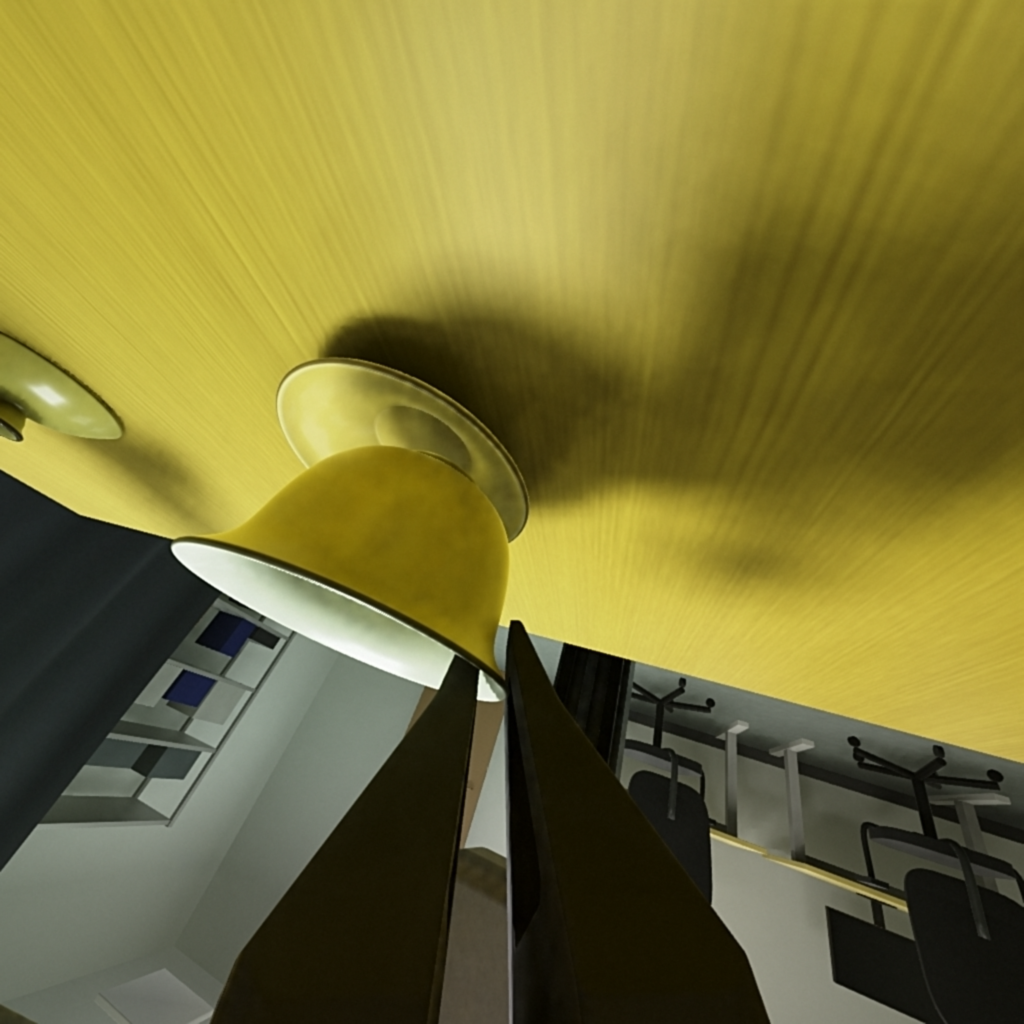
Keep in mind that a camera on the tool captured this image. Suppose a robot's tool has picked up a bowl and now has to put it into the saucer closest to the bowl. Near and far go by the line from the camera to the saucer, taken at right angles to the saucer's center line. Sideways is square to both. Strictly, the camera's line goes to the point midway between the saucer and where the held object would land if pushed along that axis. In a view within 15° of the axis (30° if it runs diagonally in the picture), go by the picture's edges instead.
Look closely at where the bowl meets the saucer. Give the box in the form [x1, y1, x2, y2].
[140, 130, 770, 760]
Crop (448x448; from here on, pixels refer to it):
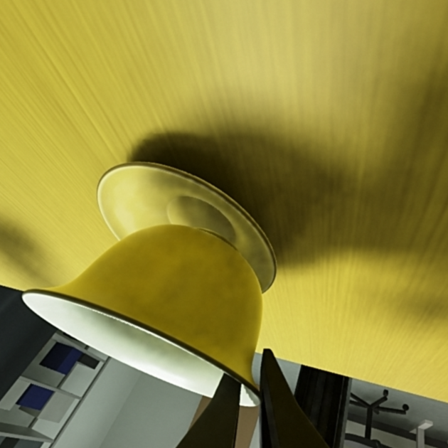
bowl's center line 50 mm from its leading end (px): (159, 346)
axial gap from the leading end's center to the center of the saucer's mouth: 0.8 mm
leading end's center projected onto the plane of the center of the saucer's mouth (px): (212, 250)

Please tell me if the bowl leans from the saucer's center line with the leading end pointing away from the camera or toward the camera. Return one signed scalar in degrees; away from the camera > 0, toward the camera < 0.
-1

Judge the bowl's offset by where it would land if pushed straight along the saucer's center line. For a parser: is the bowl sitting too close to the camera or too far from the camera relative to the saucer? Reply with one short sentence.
It is too close to the camera.
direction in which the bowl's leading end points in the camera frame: [0.31, -0.79, 0.53]
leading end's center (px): (211, 251)
